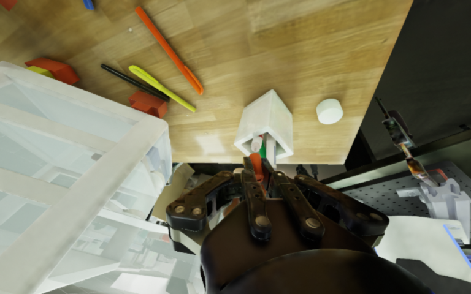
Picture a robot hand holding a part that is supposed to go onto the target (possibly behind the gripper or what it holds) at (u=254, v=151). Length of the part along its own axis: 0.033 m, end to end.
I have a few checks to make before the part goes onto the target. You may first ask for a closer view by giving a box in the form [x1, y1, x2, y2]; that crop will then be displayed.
[210, 110, 310, 210]
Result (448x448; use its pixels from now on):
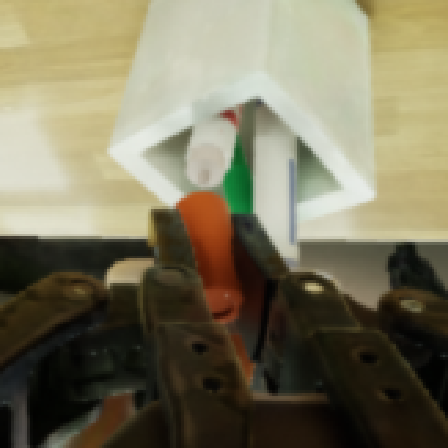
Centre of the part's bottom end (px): [200, 212]
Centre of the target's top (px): [202, 185]
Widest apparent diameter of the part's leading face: 58 px
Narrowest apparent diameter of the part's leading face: 42 px
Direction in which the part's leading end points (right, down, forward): [-0.01, -0.61, 0.79]
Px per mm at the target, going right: 3.3
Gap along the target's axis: 16.8 mm
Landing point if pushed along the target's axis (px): [208, 166]
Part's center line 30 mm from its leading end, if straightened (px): [184, 309]
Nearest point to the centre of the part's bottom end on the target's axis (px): [194, 230]

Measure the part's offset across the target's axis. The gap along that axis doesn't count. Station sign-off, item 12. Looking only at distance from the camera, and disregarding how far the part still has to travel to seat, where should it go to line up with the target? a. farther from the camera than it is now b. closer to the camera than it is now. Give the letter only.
a

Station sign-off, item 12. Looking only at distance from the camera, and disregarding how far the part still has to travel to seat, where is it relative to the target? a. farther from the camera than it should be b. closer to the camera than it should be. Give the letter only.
b

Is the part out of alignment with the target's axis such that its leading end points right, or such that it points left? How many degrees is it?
Left, 12.5°

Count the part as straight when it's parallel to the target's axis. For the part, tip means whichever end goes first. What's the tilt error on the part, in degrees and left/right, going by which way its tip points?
12.5° left

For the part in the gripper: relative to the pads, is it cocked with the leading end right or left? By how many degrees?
Left, 0.3°

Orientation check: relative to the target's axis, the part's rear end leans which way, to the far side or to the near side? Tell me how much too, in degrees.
Near side, 13.1°

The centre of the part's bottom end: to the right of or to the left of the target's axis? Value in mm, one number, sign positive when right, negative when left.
+0.9
